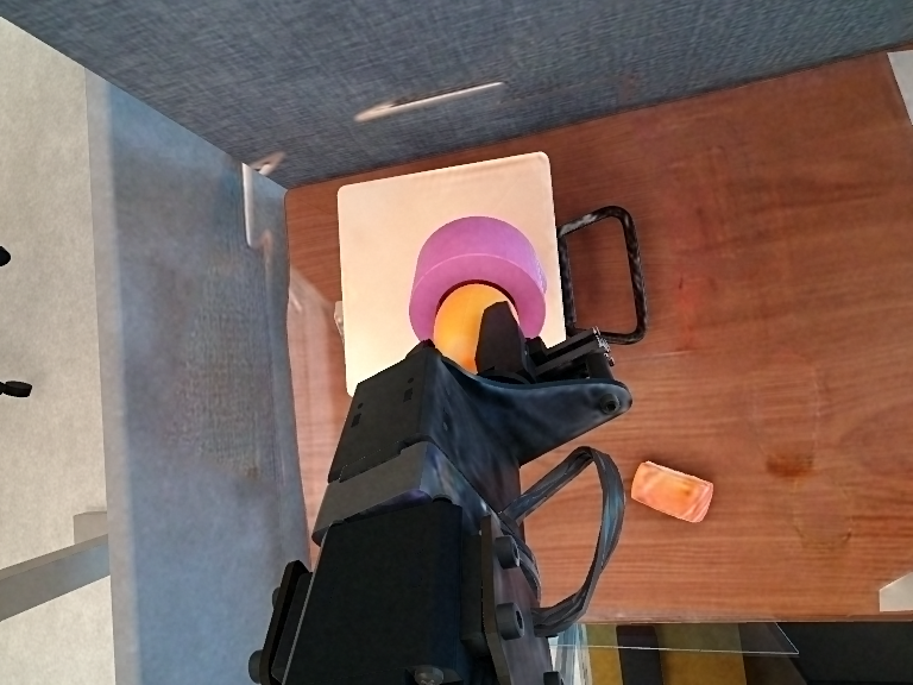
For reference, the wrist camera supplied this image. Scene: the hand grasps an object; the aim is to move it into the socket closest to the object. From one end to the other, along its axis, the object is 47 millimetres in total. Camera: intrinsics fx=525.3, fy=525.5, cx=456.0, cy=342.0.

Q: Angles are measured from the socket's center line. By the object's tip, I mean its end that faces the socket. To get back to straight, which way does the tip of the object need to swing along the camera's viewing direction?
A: Toward the camera

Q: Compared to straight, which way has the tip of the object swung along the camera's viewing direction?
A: Away from the camera

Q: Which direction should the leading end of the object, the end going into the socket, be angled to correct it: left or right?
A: left

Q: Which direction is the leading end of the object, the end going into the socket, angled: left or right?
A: right
